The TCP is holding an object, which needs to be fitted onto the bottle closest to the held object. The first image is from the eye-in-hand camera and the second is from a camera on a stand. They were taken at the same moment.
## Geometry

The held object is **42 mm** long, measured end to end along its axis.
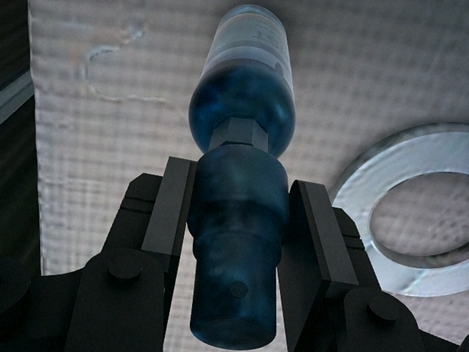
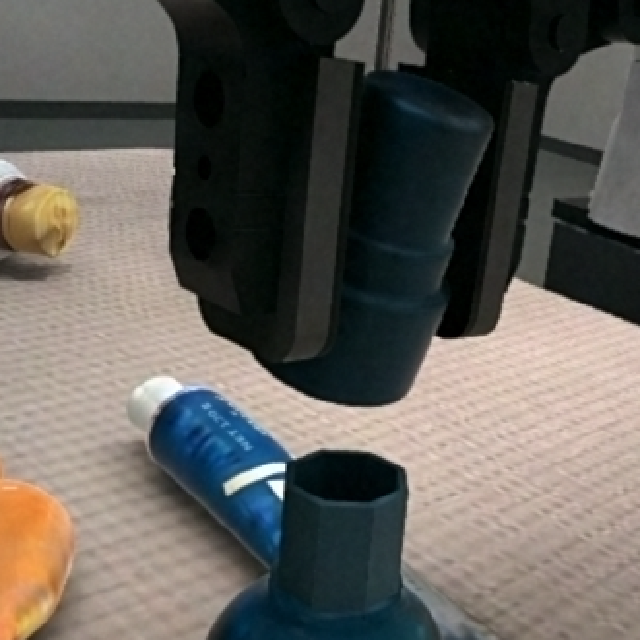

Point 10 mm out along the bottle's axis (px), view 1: (233, 188)
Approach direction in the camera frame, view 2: [-0.14, 0.93, 0.33]
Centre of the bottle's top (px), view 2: (347, 476)
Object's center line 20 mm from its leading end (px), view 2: (371, 241)
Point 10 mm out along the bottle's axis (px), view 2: (353, 413)
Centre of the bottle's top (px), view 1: (236, 169)
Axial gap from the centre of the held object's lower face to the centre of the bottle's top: 15 mm
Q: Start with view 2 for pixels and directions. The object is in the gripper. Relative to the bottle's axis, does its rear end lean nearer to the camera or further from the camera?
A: Nearer
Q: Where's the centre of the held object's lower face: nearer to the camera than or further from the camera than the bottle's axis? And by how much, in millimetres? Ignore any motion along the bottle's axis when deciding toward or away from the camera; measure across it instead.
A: 6 mm further
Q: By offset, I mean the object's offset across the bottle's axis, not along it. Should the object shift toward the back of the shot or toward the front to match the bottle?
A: Toward the front
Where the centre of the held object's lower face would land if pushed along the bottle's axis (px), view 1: (243, 149)
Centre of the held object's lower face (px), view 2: (330, 361)
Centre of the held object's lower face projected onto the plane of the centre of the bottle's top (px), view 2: (321, 455)
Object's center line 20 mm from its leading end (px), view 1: (235, 241)
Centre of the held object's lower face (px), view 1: (241, 177)
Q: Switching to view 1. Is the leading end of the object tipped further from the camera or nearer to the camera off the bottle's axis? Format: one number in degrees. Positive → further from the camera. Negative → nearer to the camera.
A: -15
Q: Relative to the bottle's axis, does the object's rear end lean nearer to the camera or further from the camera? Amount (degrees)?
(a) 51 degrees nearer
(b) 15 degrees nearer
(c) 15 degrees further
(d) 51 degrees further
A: c
